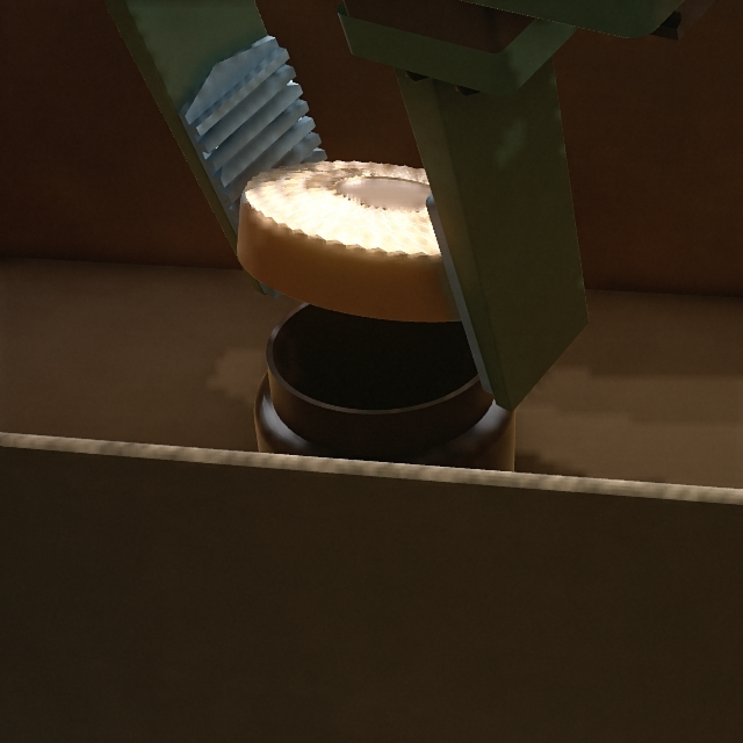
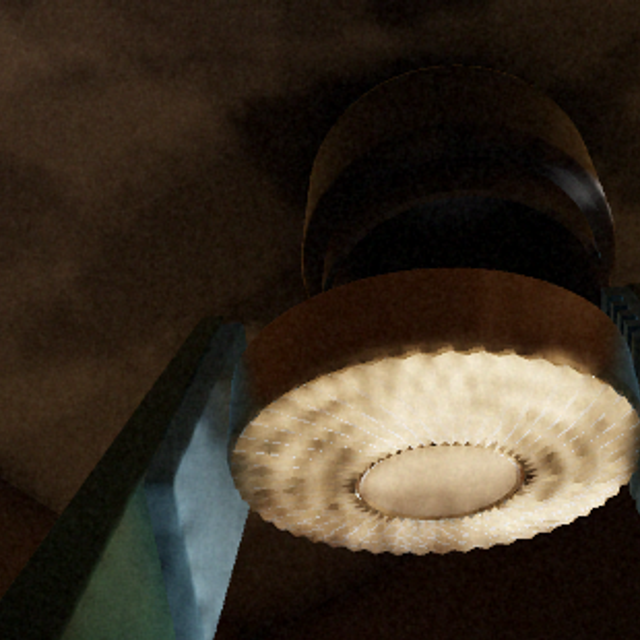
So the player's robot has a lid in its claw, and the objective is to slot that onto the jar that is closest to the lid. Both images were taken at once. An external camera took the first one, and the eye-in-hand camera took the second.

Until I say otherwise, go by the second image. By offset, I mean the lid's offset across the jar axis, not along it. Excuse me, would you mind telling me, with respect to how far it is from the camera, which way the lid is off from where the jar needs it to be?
Too near the camera
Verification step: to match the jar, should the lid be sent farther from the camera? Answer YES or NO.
YES
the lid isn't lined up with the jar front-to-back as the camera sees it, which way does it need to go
back, away from the camera
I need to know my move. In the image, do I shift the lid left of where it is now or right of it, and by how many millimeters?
Right of it, 6 mm
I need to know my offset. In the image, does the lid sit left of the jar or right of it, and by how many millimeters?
Left of it, 6 mm
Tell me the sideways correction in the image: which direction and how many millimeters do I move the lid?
Right, 6 mm
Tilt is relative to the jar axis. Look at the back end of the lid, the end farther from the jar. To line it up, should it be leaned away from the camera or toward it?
Toward it
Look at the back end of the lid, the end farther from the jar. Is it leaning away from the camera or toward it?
Away
